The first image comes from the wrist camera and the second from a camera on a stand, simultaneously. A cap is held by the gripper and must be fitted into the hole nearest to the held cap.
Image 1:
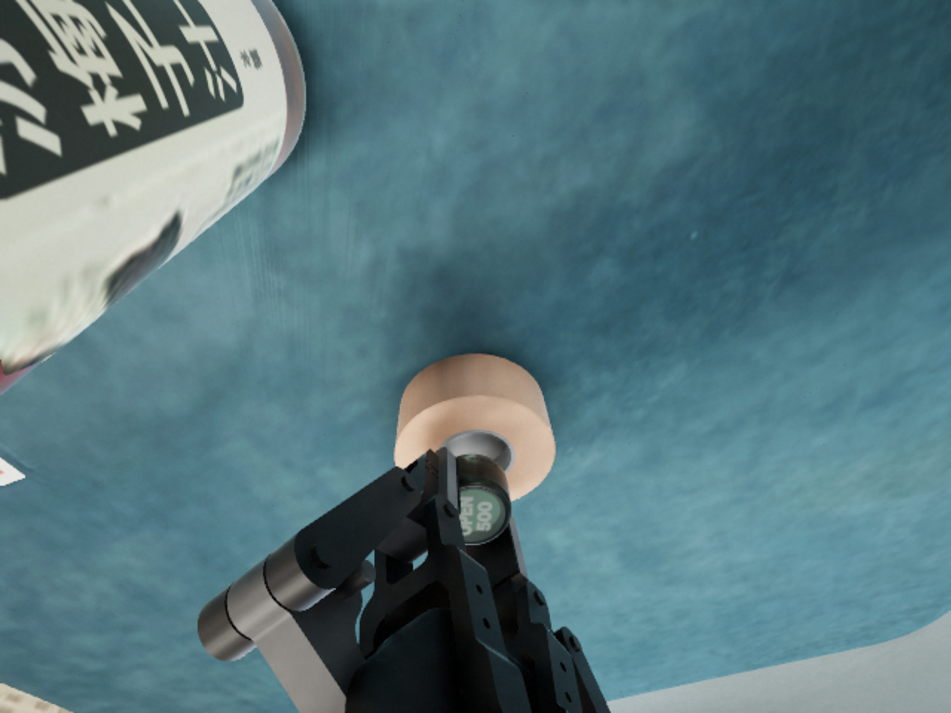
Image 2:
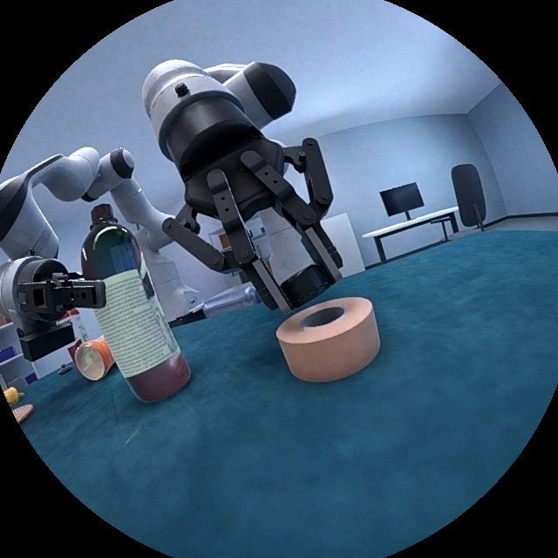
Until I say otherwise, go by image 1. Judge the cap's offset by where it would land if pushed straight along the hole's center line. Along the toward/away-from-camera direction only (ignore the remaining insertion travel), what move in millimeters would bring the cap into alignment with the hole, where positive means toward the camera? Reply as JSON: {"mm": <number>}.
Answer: {"mm": -2.0}
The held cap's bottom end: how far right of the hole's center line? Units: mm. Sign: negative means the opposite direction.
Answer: -2.7
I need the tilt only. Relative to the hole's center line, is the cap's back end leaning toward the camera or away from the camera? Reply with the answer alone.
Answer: toward
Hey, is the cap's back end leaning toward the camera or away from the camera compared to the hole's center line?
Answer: toward
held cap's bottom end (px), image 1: [470, 485]
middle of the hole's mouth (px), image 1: [475, 458]
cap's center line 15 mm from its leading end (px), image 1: [472, 508]
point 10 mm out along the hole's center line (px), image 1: [476, 476]
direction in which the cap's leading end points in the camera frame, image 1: [-0.06, -0.33, 0.94]
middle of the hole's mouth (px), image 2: [323, 316]
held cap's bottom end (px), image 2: [312, 297]
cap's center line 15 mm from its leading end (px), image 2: [300, 278]
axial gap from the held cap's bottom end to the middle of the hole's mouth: 16.0 mm
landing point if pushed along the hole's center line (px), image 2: [319, 318]
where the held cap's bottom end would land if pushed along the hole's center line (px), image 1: [469, 456]
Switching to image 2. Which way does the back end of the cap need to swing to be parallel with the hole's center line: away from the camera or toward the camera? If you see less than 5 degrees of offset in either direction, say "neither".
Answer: toward
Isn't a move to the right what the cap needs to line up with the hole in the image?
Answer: Yes
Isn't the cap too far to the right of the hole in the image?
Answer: No
